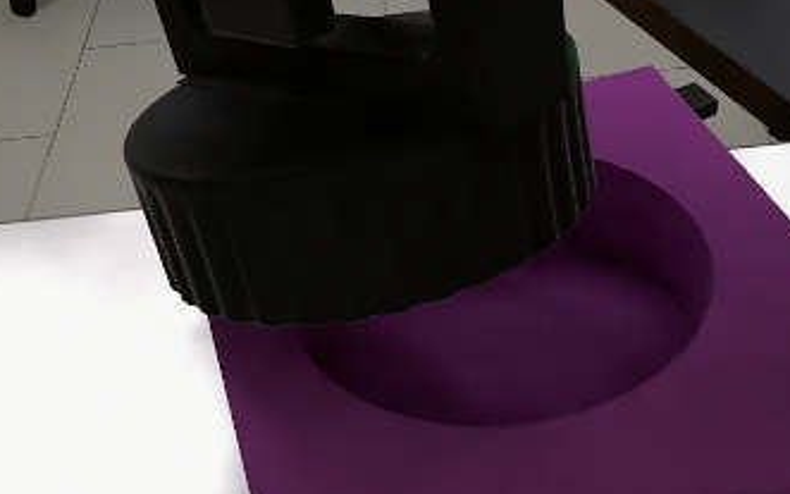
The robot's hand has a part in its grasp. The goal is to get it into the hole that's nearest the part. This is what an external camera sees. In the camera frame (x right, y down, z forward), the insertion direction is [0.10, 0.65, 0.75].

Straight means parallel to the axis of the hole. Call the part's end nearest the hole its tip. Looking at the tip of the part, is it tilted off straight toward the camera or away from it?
Toward
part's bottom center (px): [376, 214]
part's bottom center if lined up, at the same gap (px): [492, 211]
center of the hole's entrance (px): [495, 268]
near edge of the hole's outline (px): [517, 426]
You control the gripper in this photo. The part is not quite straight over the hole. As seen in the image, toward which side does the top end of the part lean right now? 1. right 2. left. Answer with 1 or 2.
2
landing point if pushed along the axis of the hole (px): [384, 270]
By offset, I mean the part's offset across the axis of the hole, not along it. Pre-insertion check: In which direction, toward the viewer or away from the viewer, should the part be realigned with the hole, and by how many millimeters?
Toward the viewer, 2.3 mm
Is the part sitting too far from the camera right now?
Yes
